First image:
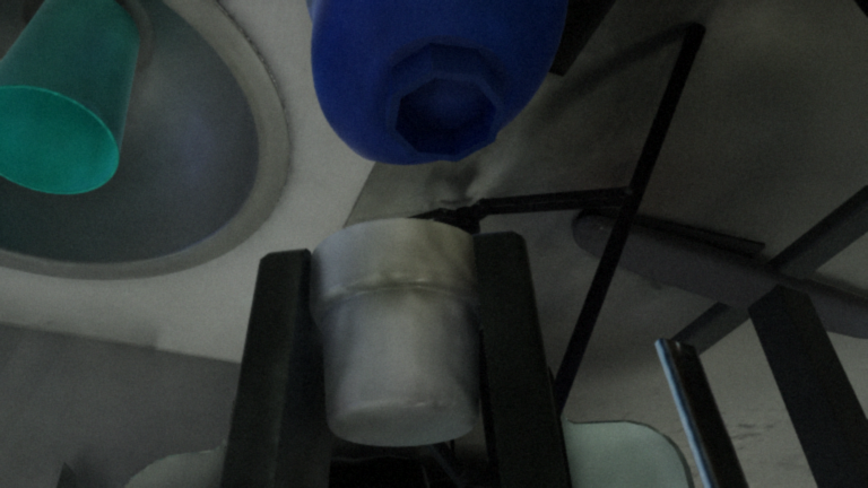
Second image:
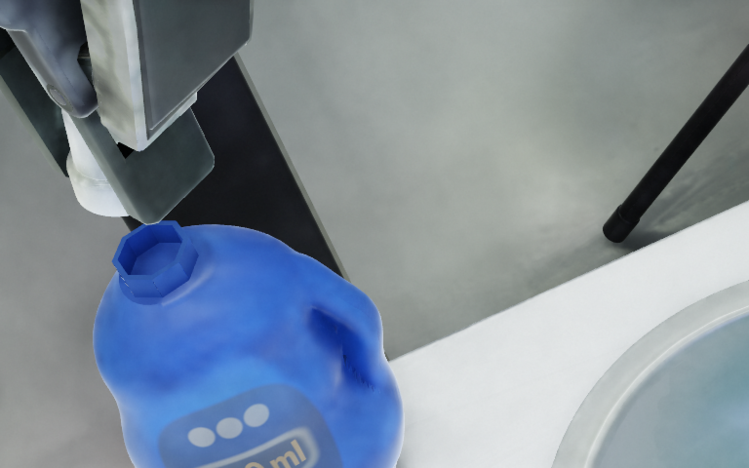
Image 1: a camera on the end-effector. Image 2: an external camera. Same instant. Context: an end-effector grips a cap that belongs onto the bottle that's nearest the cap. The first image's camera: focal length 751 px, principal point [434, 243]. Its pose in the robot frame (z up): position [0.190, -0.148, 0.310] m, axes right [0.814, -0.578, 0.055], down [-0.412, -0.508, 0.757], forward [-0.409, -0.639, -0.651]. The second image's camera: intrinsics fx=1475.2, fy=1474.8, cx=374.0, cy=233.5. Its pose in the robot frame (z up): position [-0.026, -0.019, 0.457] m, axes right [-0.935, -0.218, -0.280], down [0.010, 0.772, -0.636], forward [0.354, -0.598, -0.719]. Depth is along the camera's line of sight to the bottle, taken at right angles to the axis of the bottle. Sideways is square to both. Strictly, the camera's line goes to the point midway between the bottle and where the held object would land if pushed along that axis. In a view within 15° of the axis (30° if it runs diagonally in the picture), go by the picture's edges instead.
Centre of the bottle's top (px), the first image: [445, 119]
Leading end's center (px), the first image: [399, 261]
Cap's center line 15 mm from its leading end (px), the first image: [402, 363]
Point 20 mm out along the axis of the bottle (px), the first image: [454, 208]
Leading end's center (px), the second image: [130, 181]
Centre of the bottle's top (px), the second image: [149, 249]
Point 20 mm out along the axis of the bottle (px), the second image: [116, 194]
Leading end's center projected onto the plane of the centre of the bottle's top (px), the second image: [176, 258]
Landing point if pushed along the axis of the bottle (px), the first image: [395, 132]
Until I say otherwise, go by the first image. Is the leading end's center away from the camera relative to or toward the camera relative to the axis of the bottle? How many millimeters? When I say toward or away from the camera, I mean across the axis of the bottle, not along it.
2.1 mm away
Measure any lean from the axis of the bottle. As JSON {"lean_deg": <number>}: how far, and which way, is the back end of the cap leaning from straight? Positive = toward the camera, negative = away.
{"lean_deg": -12}
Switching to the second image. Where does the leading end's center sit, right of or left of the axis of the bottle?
Right
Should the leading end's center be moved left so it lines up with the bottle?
Yes
